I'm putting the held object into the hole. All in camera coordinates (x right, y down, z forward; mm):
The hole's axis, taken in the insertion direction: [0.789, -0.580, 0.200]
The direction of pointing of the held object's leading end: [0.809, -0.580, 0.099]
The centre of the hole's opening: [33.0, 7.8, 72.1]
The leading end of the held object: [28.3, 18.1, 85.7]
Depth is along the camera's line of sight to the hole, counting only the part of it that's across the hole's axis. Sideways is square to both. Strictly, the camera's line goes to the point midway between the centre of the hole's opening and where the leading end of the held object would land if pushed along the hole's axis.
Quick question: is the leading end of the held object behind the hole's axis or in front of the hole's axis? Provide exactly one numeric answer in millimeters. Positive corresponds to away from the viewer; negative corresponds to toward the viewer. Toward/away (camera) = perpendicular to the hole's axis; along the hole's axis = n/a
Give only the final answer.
16
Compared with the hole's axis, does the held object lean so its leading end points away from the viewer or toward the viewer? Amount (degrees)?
5° toward
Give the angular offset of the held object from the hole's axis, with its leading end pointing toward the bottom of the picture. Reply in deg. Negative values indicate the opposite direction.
3
